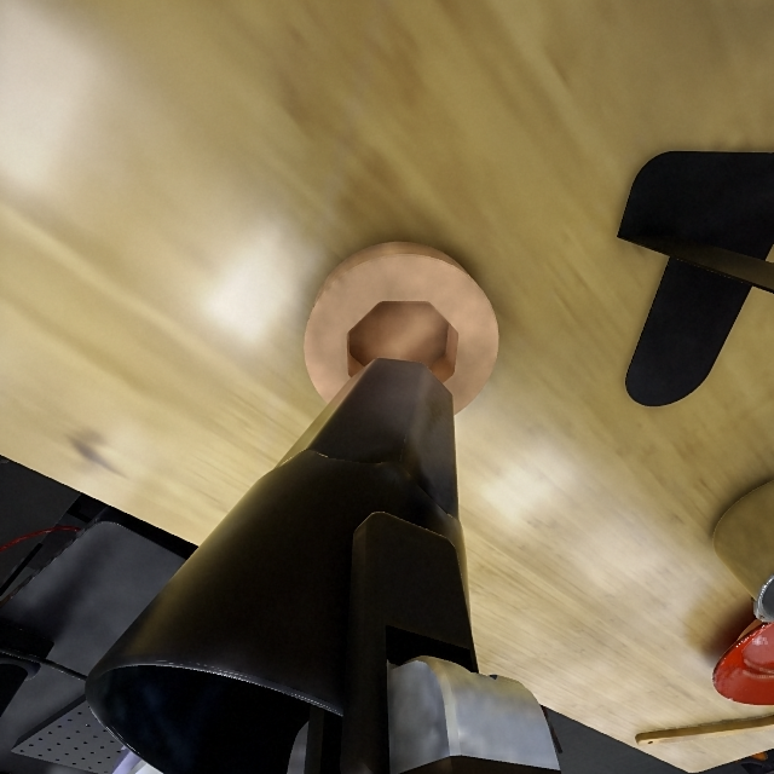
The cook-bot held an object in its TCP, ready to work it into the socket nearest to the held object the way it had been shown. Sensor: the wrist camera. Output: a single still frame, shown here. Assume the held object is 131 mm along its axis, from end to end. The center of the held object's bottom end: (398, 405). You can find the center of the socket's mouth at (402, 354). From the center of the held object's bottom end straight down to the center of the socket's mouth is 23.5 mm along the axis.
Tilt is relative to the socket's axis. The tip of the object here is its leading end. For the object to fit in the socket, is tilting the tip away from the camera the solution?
No
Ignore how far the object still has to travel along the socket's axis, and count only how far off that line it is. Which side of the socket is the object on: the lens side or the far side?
the far side
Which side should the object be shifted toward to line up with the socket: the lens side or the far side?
the lens side
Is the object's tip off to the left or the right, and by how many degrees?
The right, 14°
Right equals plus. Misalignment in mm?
-6.1 mm
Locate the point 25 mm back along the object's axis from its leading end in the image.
(387, 437)
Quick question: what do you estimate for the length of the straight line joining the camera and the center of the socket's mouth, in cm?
19.8 cm
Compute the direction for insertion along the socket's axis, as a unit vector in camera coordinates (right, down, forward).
[-0.05, -0.51, 0.86]
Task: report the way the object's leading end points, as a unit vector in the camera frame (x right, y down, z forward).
[0.20, -0.49, 0.85]
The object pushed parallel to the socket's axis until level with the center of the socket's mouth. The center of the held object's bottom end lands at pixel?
(394, 381)
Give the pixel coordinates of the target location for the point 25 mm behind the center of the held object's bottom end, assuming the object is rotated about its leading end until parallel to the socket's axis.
(402, 438)
